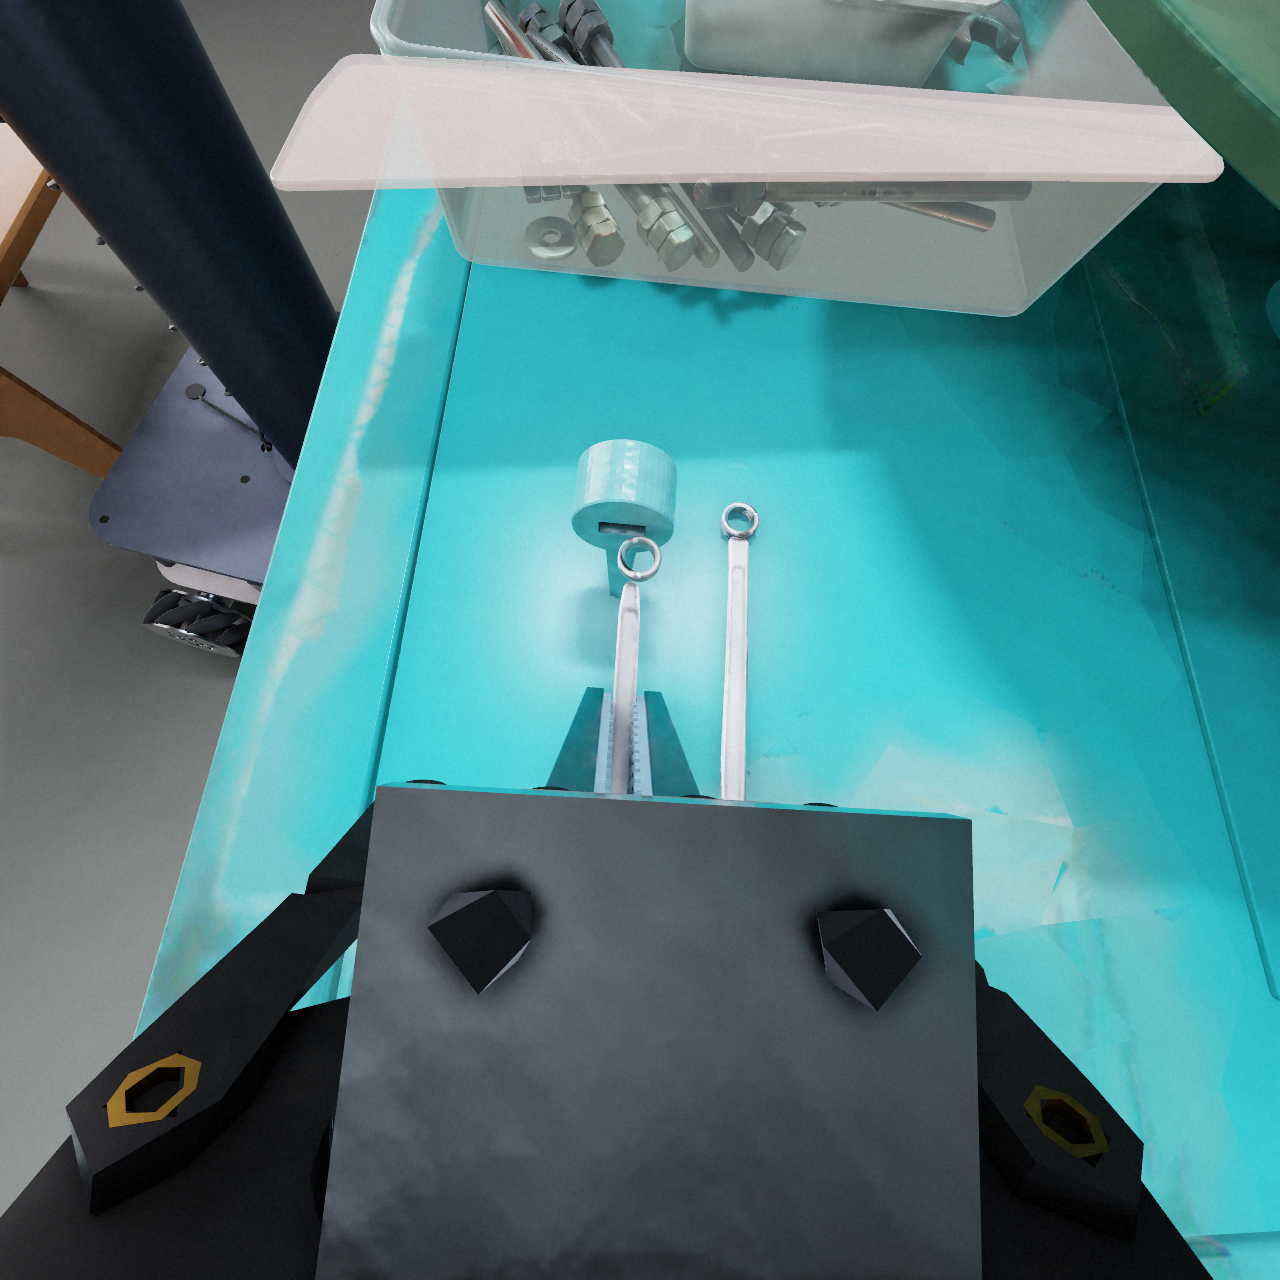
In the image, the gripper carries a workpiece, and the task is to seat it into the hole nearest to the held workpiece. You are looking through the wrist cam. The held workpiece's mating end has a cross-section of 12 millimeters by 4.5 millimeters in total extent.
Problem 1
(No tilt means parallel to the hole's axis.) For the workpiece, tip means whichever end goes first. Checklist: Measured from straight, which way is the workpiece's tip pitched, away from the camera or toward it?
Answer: The tip is pitched 8° toward the camera.
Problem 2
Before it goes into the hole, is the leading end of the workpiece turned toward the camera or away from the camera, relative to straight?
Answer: toward
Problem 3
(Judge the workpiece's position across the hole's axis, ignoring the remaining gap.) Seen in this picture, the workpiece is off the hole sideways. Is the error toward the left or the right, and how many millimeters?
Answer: Toward the right, 5.3 mm
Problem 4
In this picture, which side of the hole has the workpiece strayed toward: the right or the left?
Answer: It has strayed toward the right.
